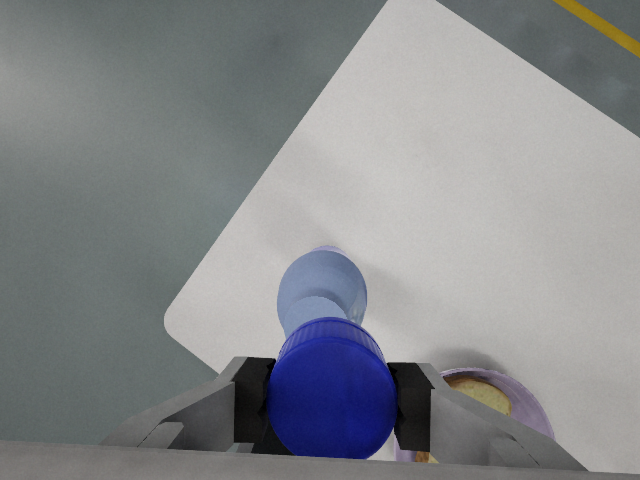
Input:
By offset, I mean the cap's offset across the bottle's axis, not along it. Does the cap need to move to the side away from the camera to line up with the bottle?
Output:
No
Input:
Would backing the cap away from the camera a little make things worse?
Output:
Yes
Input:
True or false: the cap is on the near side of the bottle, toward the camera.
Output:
False
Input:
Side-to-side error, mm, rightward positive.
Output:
7.8 mm
